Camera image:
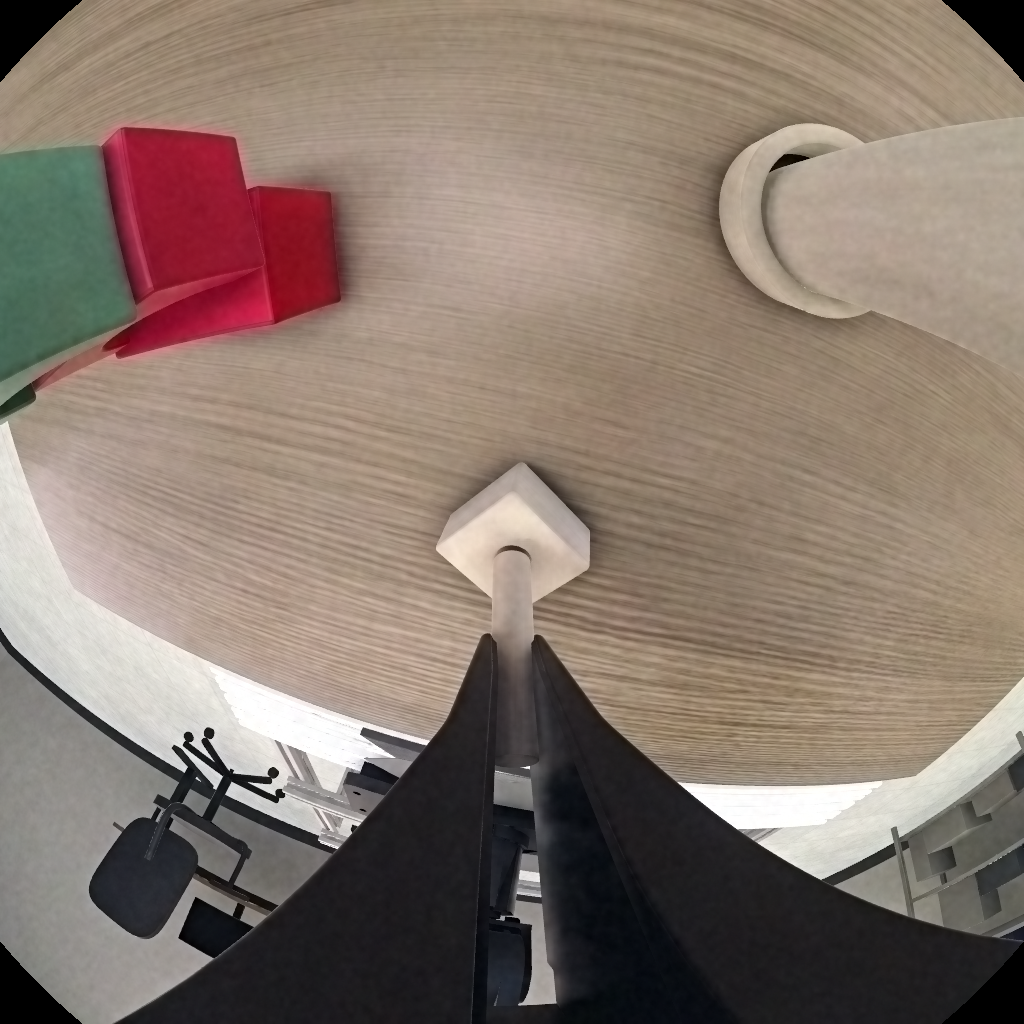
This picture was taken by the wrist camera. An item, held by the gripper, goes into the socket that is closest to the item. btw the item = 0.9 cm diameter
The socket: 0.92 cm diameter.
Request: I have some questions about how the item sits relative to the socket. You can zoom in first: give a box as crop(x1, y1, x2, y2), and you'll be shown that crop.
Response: crop(420, 480, 640, 700)
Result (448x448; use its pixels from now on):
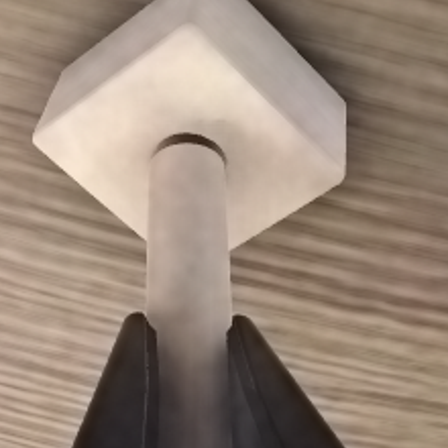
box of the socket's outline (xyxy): [152, 135, 226, 194]
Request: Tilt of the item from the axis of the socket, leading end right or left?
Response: left
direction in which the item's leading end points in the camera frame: [-0.01, -0.68, 0.73]
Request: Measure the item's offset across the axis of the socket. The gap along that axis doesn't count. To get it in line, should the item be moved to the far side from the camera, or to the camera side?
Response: To the far side from the camera, 4.4 mm.
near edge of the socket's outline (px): (196, 136)
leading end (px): (186, 166)
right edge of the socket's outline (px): (226, 174)
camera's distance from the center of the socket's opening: 11.8 cm
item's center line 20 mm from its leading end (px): (188, 310)
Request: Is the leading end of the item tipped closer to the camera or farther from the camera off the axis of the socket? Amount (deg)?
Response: 8.4 degrees closer
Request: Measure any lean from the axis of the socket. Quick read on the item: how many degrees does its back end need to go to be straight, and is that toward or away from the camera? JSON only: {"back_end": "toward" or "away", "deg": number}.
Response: {"back_end": "toward", "deg": 8.4}
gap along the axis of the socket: 5.6 mm
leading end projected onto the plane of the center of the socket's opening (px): (193, 138)
